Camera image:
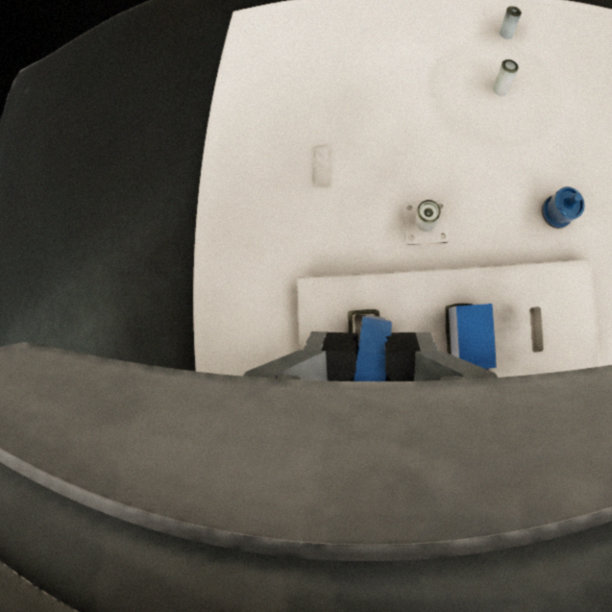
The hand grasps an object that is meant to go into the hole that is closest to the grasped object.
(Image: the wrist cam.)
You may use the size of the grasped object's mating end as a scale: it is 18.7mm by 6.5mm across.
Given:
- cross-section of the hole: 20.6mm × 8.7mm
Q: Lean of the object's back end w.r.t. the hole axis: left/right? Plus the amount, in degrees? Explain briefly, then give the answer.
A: Leading end at x=371, y=341
20 mm back along its center line: x=371, y=361
If it were straight, that would be at x=367, y=345
The difference has a component of 4.4 px right
At about 3.34 px/mm, that's 4.4 / 3.34 = 1.3 mm
Its back end leans asin(1.3 / 20) = 4° that way, so its leading end points left
Answer: 4° right
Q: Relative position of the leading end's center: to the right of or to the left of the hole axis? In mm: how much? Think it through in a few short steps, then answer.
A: Leading end at x=371, y=341, hole at x=364, y=342
Gap along the axis ≈ 3.7 mm
Pushed straight in, it lands at x=372, y=340
Its miss has a component of 7.7 px right
Scale that way ≈ 2.75 px/mm
Offset = 7.7 / 2.75 = 2.8 mm
Answer: 2.8 mm right
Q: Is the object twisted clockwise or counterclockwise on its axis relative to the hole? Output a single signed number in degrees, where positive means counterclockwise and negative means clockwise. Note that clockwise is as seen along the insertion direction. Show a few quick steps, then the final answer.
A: Across its leading end, its midline runs from x=362, y=339 to x=380, y=342
Matched to the hole, that would run from x=362, y=341 to x=381, y=340
So it's rolled about 13° clockwise
Answer: -13
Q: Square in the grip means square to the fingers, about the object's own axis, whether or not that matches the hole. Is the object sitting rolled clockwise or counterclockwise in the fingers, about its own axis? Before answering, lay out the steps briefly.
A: Across its leading end, its midline runs from x=362, y=339 to x=380, y=342
Square in the fingers, that would run from x=362, y=341 to x=381, y=341
So it's rolled about 9° clockwise
Answer: Clockwise
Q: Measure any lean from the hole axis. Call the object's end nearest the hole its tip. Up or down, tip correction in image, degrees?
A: Down 14°
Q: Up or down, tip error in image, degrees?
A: Up 14°
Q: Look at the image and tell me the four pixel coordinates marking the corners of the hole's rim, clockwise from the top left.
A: x=351, y=314, x=375, y=313, x=378, y=369, x=354, y=370
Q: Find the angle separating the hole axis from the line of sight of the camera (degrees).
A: 6
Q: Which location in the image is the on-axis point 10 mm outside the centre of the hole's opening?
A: x=362, y=344
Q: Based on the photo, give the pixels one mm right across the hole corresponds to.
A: 2.7
